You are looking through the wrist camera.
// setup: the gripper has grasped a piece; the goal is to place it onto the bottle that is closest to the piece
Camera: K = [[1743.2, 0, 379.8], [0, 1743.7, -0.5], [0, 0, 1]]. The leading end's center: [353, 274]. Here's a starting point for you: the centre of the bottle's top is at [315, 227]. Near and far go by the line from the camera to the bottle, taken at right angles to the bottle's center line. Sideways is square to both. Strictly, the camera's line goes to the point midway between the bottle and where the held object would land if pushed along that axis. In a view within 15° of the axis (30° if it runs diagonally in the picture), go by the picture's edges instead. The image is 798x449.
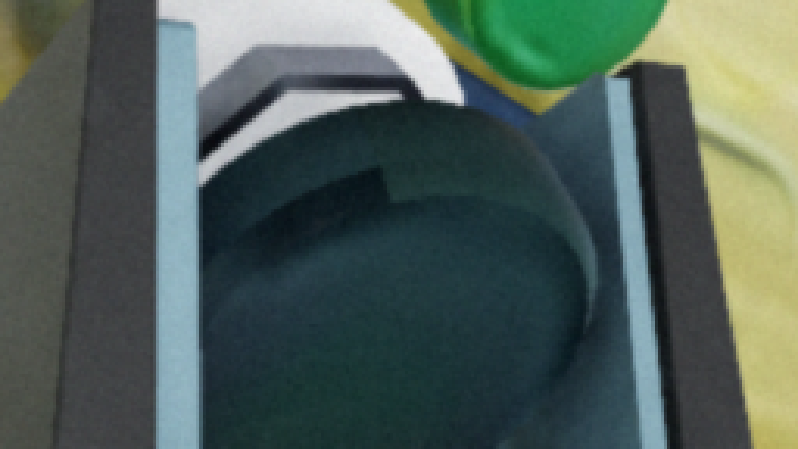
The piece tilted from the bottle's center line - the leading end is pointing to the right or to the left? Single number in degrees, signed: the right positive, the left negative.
12
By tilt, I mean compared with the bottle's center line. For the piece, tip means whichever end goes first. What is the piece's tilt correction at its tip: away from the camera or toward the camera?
The tip needs 3° away from the camera.
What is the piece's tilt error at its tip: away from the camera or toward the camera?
The tip is off by 3° toward the camera.
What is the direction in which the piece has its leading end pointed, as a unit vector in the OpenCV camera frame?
[-0.29, -0.52, 0.80]
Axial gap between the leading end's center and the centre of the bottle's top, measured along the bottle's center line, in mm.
6.8 mm
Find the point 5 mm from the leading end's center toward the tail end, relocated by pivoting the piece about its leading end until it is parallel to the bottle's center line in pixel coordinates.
[383, 310]
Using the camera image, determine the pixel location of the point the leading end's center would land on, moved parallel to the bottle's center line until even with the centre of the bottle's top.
[315, 229]
